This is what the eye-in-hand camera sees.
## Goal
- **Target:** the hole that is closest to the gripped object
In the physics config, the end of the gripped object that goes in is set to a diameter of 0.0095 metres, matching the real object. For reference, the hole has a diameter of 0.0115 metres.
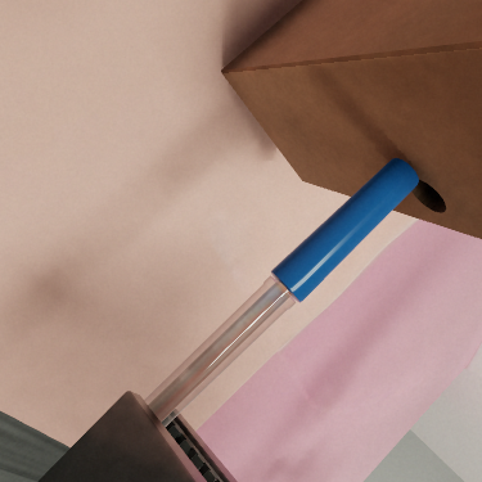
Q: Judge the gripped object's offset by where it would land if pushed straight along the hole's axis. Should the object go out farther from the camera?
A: Yes

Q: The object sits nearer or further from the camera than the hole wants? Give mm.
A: Nearer, 3.5 mm.

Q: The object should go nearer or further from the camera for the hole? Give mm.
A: Further, 3.5 mm.

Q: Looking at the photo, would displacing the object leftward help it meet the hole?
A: No

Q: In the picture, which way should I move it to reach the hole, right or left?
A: right

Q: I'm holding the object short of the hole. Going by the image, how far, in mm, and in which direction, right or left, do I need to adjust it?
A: 7.9 mm, right
